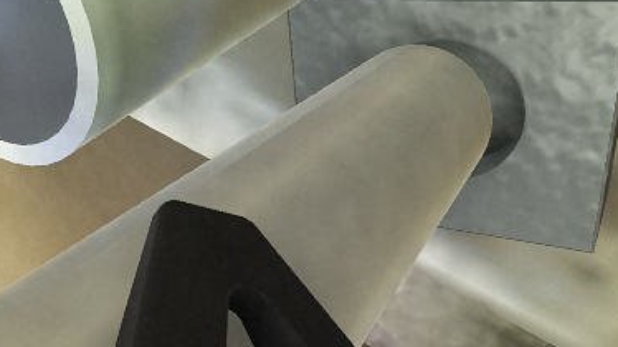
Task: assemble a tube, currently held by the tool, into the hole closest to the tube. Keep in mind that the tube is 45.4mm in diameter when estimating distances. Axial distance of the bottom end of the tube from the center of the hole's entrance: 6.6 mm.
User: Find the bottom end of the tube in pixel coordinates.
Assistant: (413, 120)
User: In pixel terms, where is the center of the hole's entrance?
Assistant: (444, 112)
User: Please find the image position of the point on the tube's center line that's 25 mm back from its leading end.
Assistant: (388, 144)
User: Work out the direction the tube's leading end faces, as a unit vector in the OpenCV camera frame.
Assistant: [0.49, -0.39, 0.78]
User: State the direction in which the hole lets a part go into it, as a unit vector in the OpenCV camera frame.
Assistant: [0.50, -0.50, 0.70]
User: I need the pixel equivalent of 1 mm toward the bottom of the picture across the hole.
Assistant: 3.0
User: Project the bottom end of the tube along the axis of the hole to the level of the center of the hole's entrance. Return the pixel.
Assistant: (420, 111)
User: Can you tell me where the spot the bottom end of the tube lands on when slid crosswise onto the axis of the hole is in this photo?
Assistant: (438, 121)
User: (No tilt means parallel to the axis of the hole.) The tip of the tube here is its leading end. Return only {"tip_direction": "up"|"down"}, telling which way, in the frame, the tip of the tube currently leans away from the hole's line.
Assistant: {"tip_direction": "down"}
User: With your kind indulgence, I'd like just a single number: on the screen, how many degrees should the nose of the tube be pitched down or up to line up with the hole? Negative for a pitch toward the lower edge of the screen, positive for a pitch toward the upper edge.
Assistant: +8°
